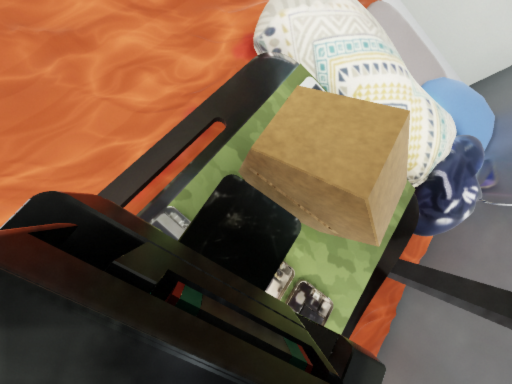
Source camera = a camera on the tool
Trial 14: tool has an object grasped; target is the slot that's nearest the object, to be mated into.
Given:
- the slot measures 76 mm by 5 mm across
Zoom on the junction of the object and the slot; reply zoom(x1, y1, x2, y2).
zoom(190, 110, 400, 320)
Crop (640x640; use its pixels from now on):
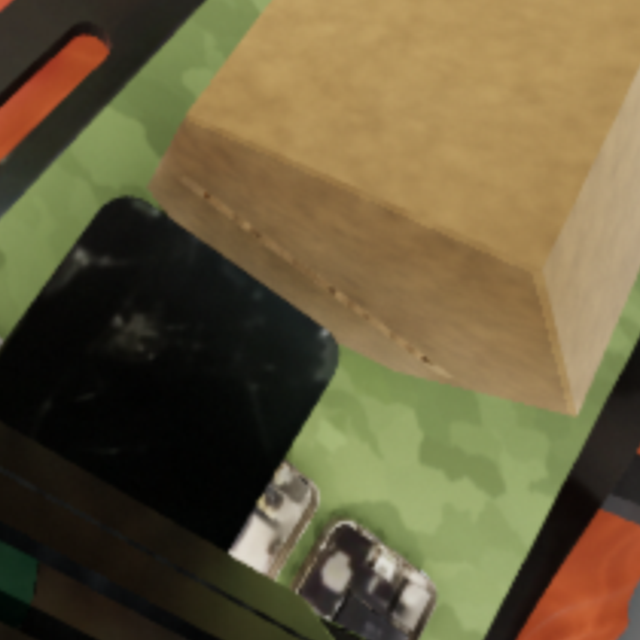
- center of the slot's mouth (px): [321, 282]
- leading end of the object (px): [239, 267]
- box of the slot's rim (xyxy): [200, 191, 435, 364]
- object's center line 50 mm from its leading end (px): [127, 439]
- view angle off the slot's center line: 73°
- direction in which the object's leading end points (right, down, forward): [0.55, -0.82, 0.14]
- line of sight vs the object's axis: 81°
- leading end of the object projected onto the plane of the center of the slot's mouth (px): [257, 241]
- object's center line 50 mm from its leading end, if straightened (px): [125, 443]

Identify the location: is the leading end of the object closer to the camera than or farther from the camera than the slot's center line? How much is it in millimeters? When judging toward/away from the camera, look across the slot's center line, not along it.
Unclear from this view: somewhere between 7 mm closer and 4 mm farther. I'd look again from closer, or from another side.

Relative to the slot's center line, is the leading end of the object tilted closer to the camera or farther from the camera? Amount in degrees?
closer, 4°

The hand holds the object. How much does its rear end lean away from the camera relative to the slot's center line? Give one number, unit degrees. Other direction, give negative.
4
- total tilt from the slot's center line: 4°
